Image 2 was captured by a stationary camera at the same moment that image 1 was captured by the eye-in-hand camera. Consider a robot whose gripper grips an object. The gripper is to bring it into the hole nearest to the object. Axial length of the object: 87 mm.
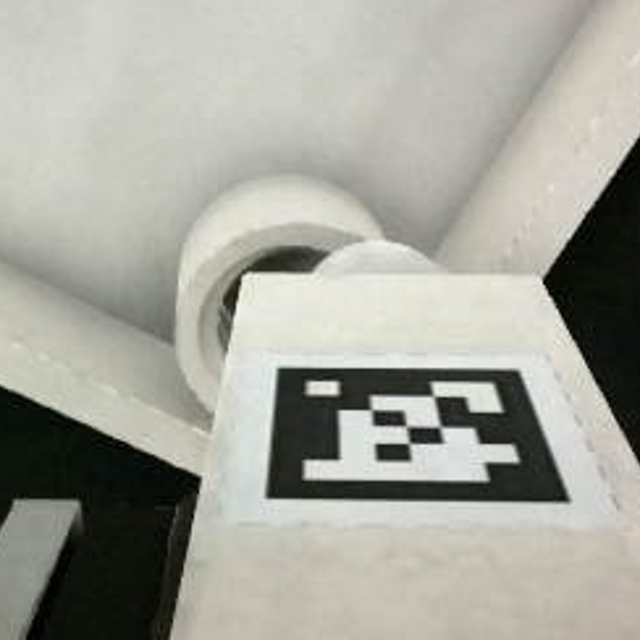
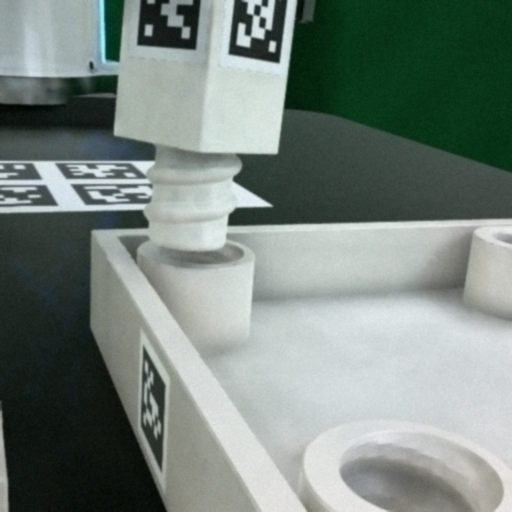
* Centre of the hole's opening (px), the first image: [290, 329]
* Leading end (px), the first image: [375, 311]
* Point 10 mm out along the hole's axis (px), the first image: [296, 360]
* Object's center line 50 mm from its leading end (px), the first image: [403, 540]
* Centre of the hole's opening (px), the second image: [201, 251]
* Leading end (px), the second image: [186, 243]
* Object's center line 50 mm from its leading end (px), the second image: [206, 46]
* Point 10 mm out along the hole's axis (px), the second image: [202, 216]
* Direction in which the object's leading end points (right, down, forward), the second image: [-0.12, 0.97, 0.21]
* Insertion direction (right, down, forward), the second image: [-0.07, 0.95, 0.29]
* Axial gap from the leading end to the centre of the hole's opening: 5.1 mm
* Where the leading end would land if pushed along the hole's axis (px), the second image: [185, 262]
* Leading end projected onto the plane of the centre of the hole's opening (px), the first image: [370, 297]
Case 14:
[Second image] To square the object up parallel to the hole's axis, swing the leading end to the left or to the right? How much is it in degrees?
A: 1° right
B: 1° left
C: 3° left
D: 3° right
D
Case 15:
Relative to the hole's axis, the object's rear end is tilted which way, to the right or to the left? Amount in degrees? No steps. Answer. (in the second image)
Right, 3°
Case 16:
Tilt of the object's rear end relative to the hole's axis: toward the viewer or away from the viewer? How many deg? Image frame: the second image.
Away, 5°
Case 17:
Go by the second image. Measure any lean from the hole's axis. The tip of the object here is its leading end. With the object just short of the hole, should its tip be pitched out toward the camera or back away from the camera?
Back away from the camera
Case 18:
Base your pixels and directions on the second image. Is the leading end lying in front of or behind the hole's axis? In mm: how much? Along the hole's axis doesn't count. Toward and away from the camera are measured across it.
In front, 10.7 mm
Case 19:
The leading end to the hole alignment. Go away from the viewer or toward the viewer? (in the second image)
Away
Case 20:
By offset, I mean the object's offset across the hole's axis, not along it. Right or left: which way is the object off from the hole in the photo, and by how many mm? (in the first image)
Right, 11.3 mm
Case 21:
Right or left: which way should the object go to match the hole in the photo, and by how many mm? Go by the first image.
Left, 11.3 mm
